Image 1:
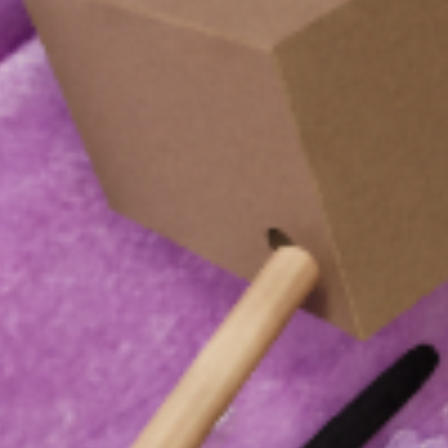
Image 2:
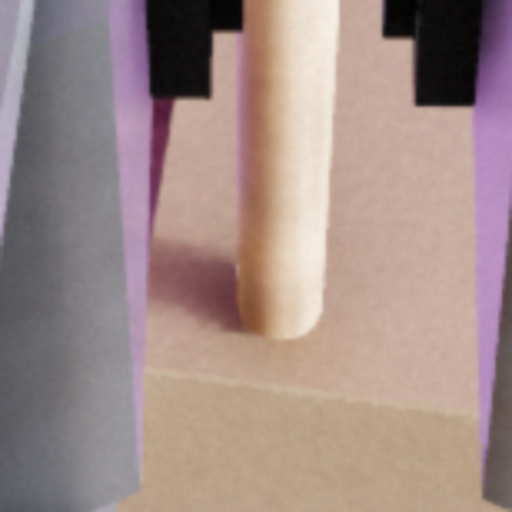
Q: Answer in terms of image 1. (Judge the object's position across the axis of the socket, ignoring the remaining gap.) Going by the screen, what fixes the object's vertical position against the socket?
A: Bring it higher
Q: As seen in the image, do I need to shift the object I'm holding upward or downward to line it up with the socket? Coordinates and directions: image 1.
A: upward
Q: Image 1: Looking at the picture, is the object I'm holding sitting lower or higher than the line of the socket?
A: lower
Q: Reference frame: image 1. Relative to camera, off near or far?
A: Near
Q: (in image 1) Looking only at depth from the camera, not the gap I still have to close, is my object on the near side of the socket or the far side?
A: It's on the near side.
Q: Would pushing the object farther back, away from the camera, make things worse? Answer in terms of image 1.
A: No
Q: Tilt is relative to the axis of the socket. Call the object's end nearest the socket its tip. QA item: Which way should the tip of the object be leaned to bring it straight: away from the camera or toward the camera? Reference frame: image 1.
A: The tip should be leaned 16° toward the camera.
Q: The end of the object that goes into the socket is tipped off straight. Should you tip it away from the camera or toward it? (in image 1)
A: toward
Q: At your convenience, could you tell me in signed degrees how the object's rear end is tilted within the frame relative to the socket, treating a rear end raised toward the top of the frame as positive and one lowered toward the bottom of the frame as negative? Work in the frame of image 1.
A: -14°
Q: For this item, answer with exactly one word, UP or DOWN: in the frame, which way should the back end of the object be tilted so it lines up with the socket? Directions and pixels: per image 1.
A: UP
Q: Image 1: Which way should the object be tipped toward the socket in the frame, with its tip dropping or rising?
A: dropping
